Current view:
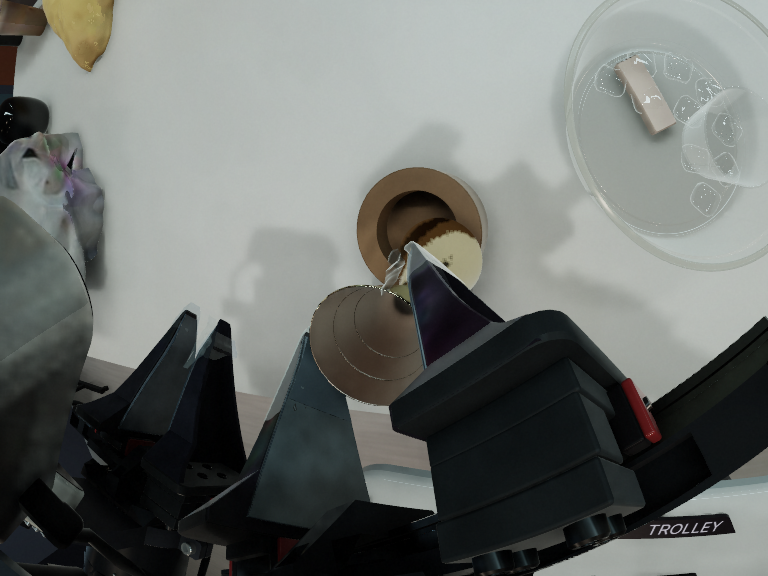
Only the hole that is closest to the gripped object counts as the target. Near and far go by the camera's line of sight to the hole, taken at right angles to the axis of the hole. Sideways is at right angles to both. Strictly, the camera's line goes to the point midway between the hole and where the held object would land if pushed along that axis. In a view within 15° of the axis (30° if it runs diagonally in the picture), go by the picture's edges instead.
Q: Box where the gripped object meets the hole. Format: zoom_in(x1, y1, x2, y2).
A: zoom_in(320, 120, 580, 380)
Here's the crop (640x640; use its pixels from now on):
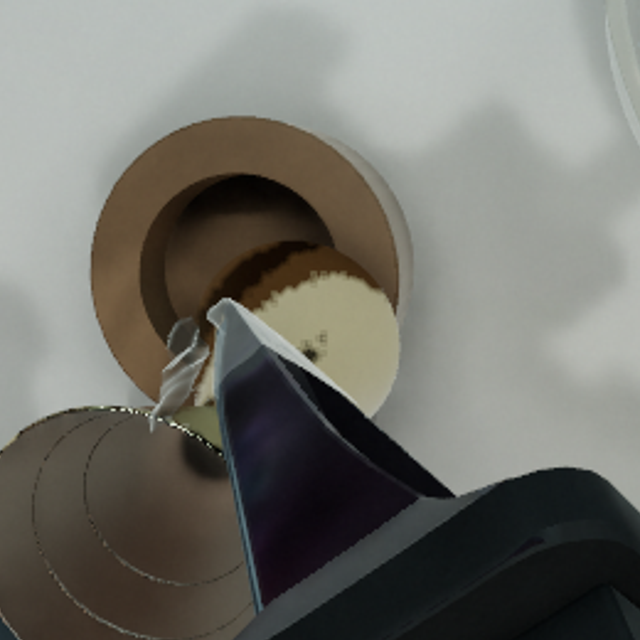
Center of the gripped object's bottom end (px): [294, 345]
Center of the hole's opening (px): [237, 278]
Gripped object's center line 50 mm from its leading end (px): [249, 402]
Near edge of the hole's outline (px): [327, 228]
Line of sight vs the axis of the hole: 17°
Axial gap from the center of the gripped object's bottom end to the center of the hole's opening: 2.9 mm
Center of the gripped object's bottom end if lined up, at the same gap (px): [233, 279]
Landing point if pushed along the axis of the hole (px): [297, 343]
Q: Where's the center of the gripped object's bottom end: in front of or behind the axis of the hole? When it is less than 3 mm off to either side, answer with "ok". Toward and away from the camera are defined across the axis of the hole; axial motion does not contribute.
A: In front
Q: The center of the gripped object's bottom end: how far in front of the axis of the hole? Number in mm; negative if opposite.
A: 5.9
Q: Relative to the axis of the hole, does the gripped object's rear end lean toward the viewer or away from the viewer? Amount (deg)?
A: 0°
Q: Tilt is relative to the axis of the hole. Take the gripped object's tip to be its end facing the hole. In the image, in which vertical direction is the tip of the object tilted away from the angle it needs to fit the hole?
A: Up
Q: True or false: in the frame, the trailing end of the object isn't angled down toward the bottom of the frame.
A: False
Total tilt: 4°
